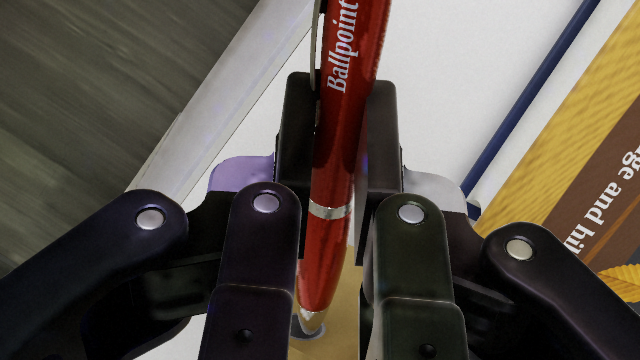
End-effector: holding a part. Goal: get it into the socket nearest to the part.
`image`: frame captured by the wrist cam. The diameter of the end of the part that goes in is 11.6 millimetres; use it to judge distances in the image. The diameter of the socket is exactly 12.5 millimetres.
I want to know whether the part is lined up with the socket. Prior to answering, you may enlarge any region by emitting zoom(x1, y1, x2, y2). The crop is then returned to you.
zoom(160, 140, 380, 360)
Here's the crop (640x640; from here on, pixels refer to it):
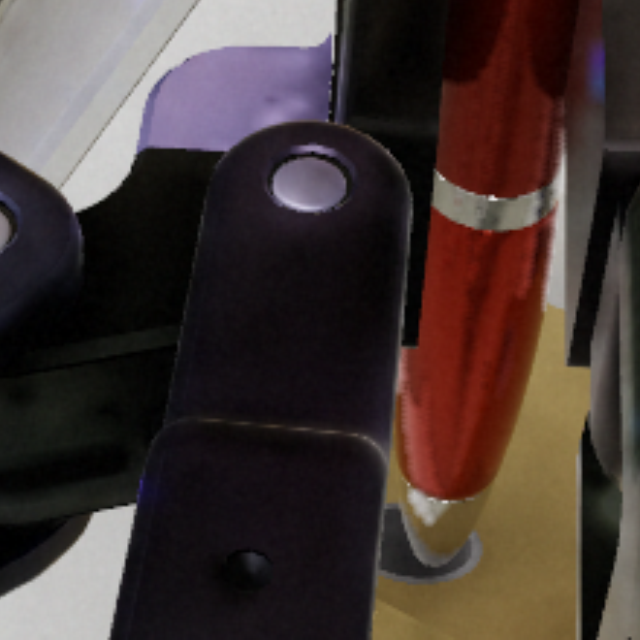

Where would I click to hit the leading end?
(433, 552)

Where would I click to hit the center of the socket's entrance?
(412, 541)

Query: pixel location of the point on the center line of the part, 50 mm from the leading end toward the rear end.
(486, 206)

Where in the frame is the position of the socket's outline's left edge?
(352, 533)

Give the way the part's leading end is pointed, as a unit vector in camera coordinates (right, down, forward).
[-0.10, 0.73, 0.67]

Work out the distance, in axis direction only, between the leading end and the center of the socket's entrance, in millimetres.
1.3 mm

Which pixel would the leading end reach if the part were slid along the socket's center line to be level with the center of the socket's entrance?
(432, 563)

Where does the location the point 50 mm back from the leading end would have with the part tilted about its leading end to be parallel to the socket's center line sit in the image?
(496, 99)

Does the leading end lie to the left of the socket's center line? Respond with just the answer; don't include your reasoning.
no

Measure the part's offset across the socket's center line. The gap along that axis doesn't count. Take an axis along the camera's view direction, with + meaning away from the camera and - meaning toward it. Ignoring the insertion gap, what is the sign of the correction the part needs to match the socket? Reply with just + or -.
+

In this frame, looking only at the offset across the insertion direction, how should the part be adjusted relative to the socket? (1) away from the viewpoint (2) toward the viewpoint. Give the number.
1

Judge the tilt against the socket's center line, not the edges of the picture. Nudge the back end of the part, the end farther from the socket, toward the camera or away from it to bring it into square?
Away from it

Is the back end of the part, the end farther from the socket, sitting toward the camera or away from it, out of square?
Toward the camera
